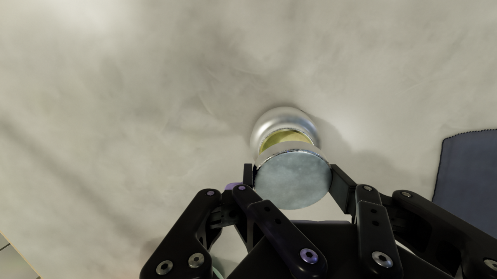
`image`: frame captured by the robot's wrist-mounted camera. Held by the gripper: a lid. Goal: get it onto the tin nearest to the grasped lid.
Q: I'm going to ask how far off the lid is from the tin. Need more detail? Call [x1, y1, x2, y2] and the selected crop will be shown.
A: [220, 110, 350, 240]
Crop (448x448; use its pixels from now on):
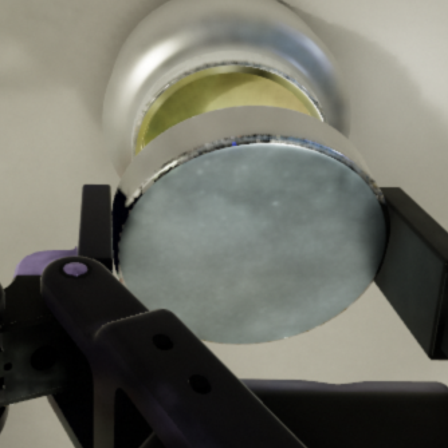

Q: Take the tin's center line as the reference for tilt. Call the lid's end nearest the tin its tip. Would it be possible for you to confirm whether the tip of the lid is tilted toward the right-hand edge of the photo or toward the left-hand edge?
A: It is tilted toward the left-hand edge.

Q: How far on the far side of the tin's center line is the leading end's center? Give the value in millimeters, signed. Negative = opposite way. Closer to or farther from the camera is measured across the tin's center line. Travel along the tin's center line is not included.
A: 0.0

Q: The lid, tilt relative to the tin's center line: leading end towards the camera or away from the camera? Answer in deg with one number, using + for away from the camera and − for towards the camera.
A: -11

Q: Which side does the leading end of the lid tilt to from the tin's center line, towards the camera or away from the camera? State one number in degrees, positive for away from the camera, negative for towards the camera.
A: -11
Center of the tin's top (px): [230, 156]
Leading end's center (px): [240, 215]
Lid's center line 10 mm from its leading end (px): [247, 243]
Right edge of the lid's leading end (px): [372, 190]
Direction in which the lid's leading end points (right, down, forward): [0.02, -0.49, 0.87]

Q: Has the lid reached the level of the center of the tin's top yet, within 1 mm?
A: No
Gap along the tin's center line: 35.6 mm
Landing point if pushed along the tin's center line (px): [229, 156]
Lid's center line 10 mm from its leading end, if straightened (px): [244, 236]
